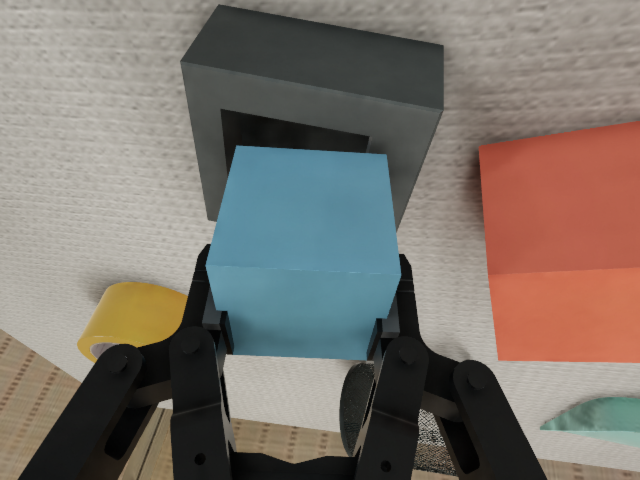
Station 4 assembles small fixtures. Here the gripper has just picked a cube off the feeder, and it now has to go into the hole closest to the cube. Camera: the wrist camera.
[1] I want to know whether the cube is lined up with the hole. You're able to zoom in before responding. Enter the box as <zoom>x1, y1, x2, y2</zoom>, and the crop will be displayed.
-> <zoom>100, 0, 480, 380</zoom>
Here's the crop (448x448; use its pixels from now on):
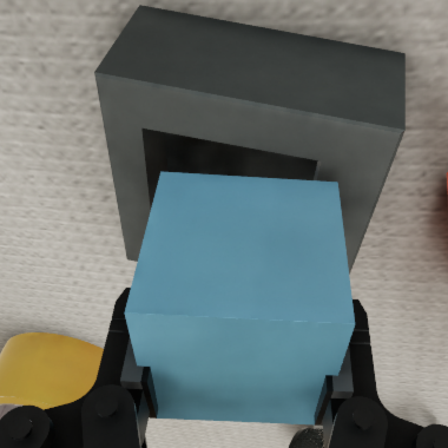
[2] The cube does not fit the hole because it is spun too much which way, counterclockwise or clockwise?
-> counterclockwise
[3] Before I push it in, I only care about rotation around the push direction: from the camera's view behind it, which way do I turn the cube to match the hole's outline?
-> Clockwise
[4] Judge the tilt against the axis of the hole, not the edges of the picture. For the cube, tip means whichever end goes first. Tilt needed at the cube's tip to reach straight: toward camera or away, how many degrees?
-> Toward, 4.8°
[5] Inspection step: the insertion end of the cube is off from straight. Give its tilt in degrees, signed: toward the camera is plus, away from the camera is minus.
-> -4.8°
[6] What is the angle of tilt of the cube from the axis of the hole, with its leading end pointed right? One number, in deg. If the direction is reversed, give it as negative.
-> -7.5
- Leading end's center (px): (246, 240)
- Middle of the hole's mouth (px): (227, 210)
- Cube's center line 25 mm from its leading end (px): (242, 301)
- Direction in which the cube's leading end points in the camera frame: [0.02, -0.76, 0.65]
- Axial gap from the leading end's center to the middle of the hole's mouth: 12.2 mm
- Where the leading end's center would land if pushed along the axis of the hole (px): (253, 213)
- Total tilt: 8.9°
